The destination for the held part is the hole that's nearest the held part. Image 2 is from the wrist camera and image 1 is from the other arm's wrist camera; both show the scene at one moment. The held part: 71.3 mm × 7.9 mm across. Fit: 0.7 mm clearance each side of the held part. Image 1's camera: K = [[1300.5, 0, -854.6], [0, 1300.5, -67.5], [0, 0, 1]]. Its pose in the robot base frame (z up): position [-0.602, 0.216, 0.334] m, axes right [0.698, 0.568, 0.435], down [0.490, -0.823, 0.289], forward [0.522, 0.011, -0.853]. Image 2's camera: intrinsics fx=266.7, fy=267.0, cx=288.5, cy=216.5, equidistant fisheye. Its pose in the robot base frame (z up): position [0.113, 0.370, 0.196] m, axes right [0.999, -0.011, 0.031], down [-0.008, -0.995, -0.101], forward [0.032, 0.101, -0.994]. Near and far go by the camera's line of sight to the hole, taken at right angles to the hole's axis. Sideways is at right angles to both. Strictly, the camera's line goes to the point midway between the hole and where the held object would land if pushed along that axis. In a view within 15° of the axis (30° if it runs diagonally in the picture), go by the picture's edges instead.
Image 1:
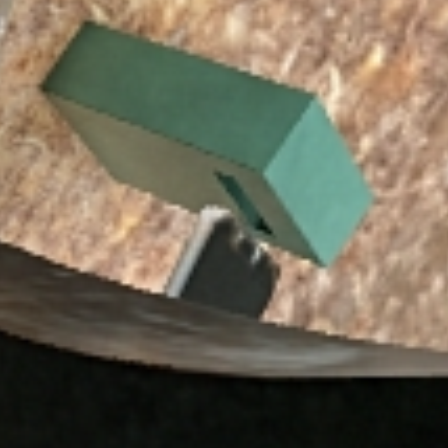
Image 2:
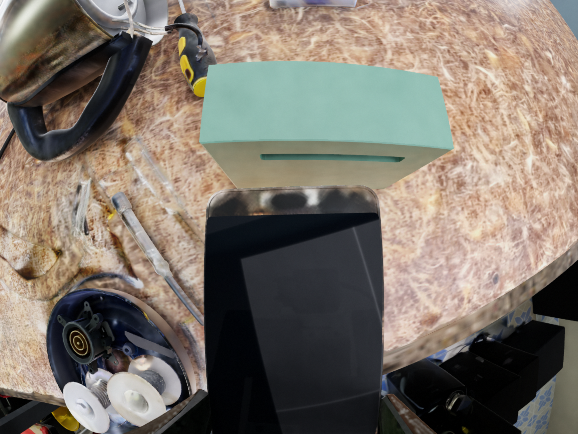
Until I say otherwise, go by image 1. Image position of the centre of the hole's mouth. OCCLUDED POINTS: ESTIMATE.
(244, 204)
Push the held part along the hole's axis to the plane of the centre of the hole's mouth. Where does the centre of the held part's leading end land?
(269, 200)
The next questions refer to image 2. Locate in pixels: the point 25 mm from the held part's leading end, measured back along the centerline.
(292, 249)
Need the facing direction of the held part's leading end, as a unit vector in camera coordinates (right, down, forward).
[-0.01, -0.98, 0.21]
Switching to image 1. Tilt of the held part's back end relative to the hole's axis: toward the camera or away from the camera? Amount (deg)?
3° toward
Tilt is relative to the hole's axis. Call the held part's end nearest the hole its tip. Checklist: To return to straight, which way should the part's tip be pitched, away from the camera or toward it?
The tip should be pitched 3° toward the camera.
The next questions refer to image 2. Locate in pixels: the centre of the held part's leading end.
(291, 188)
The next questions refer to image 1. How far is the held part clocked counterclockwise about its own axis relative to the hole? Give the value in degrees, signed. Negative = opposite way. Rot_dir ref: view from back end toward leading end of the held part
6
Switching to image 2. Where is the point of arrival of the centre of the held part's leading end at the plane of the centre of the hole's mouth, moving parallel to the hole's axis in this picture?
(290, 146)
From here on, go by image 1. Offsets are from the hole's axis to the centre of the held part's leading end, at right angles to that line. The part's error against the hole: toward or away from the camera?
Toward
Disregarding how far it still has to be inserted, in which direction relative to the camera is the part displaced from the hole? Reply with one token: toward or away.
toward
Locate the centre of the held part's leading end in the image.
(245, 235)
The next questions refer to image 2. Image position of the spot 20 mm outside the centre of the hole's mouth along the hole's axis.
(336, 197)
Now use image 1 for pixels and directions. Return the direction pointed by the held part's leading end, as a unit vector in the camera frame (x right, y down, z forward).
[0.52, -0.85, 0.11]
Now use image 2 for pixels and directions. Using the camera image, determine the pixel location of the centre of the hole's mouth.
(334, 157)
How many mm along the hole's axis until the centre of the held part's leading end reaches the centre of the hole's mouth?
19 mm
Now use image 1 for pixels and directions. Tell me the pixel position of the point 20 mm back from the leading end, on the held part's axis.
(226, 273)
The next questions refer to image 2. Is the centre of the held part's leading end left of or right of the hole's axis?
Left
